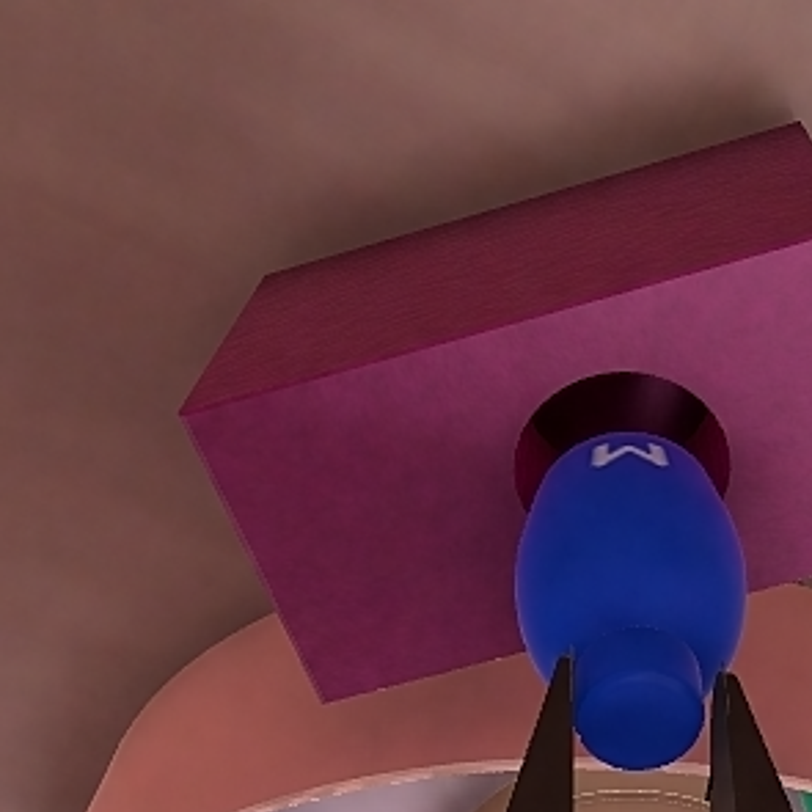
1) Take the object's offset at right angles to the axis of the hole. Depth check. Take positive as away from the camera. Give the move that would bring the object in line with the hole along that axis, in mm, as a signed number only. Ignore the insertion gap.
-5
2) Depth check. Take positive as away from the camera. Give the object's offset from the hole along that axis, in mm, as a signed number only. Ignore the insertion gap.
+5
